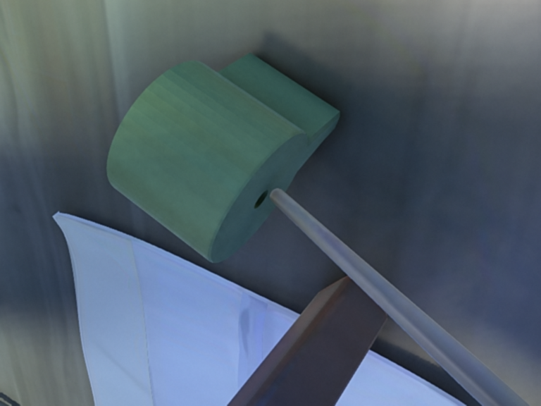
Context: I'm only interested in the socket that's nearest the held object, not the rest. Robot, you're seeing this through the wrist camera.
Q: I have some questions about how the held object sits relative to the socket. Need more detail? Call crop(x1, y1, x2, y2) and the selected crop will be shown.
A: crop(230, 150, 370, 290)
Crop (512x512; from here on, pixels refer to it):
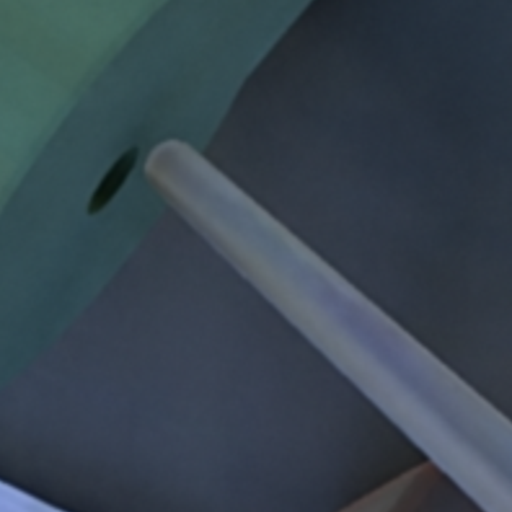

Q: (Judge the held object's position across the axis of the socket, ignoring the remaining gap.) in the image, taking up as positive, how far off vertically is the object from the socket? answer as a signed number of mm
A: +3.5 mm

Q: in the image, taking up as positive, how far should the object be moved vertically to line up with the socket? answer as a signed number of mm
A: -3.5 mm

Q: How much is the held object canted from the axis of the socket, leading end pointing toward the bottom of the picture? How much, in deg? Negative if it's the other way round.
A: -7

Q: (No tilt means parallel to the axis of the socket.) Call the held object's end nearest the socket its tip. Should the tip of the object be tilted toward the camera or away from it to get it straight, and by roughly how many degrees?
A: Toward the camera, 8°

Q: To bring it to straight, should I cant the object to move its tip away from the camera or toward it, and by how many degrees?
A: Tip toward the camera, 8°
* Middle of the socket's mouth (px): (113, 180)
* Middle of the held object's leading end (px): (154, 151)
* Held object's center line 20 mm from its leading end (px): (354, 334)
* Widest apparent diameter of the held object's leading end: 55 px
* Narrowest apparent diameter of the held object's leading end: 20 px
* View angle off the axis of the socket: 77°
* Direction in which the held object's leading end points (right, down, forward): [-0.69, -0.64, 0.35]
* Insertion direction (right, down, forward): [-0.79, -0.57, 0.21]
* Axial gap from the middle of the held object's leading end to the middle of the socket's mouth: 1.7 mm
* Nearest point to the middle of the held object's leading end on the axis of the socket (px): (131, 194)
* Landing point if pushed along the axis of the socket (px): (135, 138)
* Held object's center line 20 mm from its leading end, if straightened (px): (380, 313)
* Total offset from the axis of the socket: 4.0 mm
